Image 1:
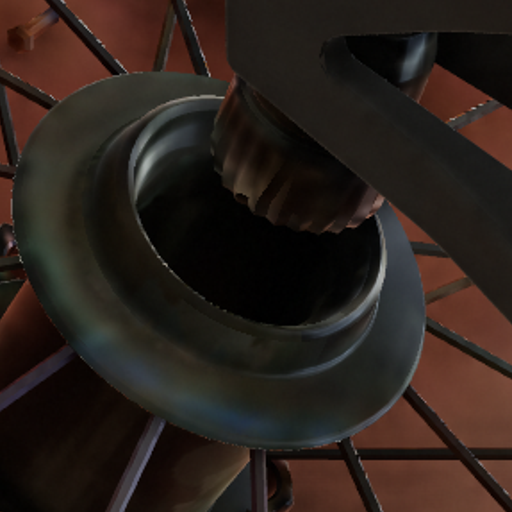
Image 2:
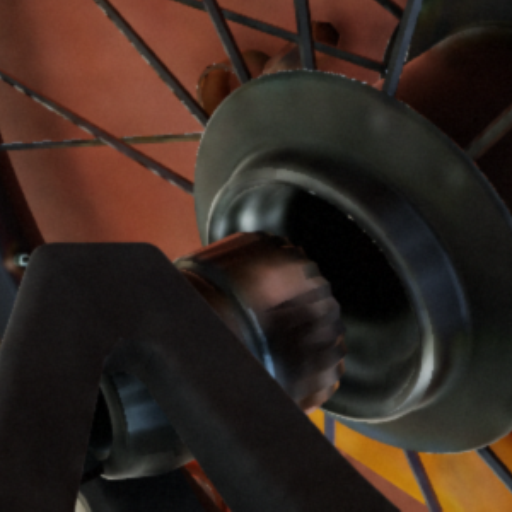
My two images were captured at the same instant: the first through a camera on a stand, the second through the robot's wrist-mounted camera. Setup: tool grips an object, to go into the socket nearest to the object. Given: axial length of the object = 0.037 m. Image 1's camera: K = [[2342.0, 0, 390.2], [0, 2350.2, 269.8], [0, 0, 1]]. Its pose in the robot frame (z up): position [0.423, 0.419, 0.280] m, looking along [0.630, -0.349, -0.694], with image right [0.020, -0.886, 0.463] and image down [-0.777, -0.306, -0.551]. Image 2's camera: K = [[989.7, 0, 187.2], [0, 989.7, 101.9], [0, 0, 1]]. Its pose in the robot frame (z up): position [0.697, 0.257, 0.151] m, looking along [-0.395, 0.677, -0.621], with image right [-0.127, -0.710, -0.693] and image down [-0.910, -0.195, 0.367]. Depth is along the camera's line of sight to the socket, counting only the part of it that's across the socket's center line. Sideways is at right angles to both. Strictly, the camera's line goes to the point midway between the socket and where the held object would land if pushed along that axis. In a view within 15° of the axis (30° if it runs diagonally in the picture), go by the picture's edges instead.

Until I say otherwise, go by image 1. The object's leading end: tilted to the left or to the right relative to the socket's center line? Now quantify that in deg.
11° right

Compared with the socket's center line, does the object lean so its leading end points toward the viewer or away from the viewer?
Toward

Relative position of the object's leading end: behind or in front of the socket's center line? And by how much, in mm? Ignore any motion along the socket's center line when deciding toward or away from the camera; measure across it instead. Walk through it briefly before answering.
Image 1: leading end at (293, 176), socket at (256, 211)
Image 2: leading end at (289, 313), socket at (306, 300)
Let g be the gap along the axis, d the offset away from image 1's camera, and s the offset to the right in image 1
s ≈ 1.1 mm
In image 1 it looks 6.5 mm out along the axis: 0.71 g + 0.71 d = 6.5
In image 2 it looks 2.8 mm out along the axis: 0.79 g - 0.58 d - 0.2 s = 2.8
Solving: g = 6.1 mm, d = 3.1 mm
Final answer: 3.1 mm behind
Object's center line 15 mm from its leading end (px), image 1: (329, 89)
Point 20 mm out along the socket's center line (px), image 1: (325, 119)
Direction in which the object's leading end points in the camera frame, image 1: [-0.32, 0.69, 0.65]
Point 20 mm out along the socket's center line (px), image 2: (205, 380)
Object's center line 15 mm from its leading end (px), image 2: (196, 354)
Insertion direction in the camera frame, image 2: [0.69, -0.37, 0.62]
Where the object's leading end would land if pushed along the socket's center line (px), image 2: (318, 290)
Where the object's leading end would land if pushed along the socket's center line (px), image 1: (273, 203)
